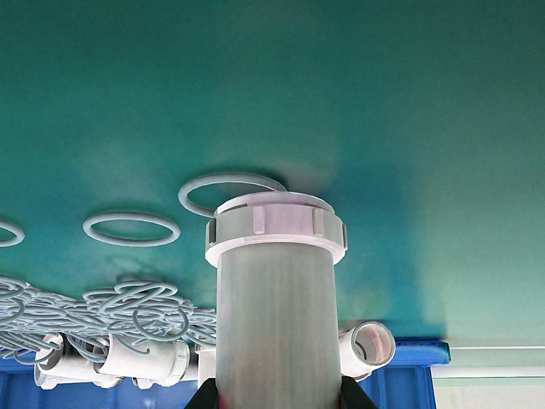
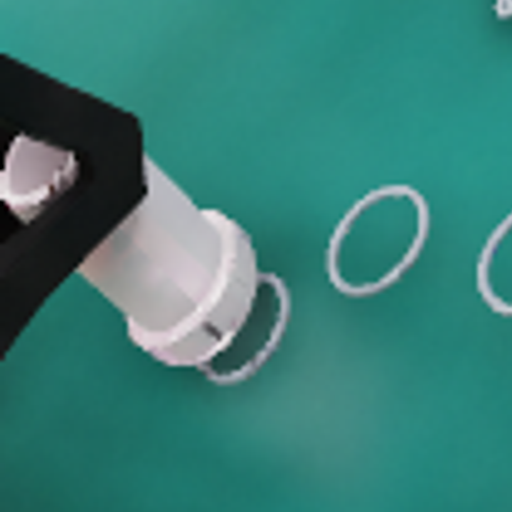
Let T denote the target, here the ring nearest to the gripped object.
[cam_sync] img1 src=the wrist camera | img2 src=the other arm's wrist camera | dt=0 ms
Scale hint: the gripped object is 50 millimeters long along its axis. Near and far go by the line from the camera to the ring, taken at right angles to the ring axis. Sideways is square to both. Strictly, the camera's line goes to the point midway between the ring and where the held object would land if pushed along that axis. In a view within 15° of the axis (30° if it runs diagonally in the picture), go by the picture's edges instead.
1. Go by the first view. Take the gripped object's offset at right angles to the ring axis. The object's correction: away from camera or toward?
Toward the camera.
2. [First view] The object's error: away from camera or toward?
Away from the camera.
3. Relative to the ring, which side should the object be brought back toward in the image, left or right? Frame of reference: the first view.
Left
